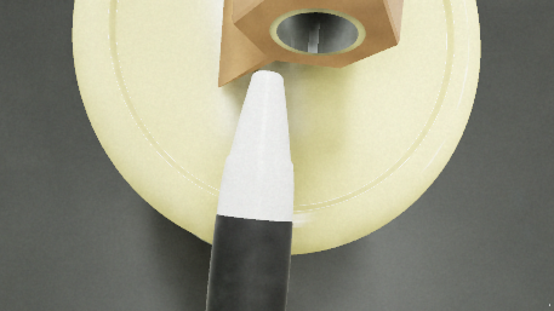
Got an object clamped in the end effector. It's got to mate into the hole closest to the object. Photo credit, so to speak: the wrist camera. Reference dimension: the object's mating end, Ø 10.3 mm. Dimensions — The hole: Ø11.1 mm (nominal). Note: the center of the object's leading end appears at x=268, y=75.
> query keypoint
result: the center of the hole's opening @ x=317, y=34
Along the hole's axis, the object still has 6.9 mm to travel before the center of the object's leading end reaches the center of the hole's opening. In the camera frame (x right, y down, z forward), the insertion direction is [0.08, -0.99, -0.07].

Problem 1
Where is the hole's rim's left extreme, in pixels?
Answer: x=276, y=31
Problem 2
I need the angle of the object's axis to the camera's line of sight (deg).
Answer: 74°
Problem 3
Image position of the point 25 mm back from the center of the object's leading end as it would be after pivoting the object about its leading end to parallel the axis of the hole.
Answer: x=253, y=265
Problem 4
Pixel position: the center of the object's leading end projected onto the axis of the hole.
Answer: x=312, y=86
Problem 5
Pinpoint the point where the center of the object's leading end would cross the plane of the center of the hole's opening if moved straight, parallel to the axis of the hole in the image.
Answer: x=272, y=20
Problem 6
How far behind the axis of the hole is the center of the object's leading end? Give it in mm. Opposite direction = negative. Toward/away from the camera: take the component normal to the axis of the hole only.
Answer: -3
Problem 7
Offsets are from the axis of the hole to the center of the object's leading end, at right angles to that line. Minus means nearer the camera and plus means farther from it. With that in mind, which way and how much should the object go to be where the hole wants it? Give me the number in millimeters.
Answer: +3 mm
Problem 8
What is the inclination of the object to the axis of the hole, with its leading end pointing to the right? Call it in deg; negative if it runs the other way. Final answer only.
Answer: +1
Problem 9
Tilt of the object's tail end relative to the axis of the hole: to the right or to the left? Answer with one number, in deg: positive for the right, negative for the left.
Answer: -1
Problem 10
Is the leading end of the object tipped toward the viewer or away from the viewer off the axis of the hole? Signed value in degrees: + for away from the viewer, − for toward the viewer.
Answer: -4
